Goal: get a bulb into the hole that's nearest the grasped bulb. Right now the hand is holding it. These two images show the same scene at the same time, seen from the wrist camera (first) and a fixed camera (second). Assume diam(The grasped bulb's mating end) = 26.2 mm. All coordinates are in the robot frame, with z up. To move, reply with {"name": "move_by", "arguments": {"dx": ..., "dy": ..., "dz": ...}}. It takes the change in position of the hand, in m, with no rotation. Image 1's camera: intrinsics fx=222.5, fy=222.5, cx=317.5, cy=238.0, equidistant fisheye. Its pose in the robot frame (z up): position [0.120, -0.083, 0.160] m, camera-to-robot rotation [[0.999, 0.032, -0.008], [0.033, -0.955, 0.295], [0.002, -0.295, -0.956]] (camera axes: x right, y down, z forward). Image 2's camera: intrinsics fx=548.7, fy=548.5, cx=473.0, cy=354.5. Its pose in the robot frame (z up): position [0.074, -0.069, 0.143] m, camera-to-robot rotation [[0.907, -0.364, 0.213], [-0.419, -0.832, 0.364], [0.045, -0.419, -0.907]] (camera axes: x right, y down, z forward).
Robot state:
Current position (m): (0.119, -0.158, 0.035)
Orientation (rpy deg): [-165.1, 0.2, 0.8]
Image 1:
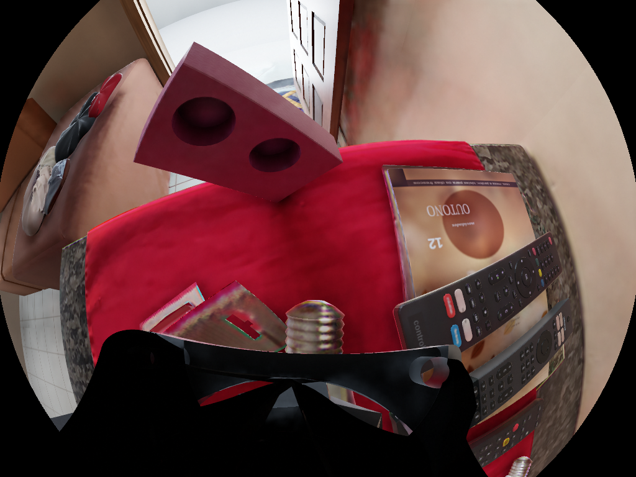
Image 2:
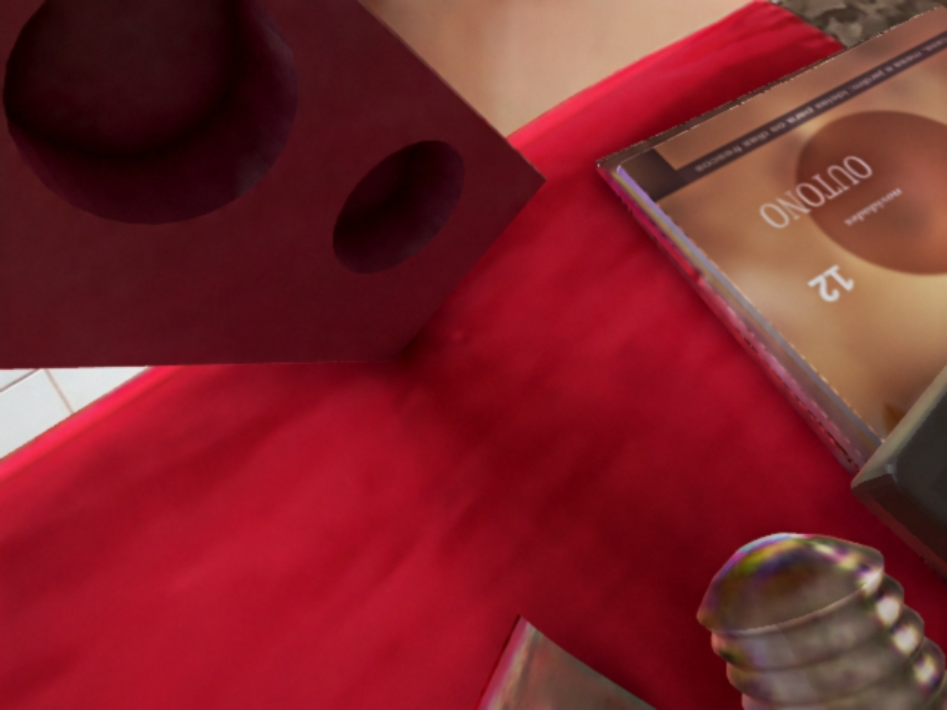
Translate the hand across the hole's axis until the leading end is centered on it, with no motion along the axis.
{"name": "move_by", "arguments": {"dx": -0.005, "dy": -0.001, "dz": 0.000}}
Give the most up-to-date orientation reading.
[-165.1, 0.2, 0.8]
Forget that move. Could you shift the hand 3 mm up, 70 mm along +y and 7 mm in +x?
{"name": "move_by", "arguments": {"dx": 0.007, "dy": 0.070, "dz": 0.003}}
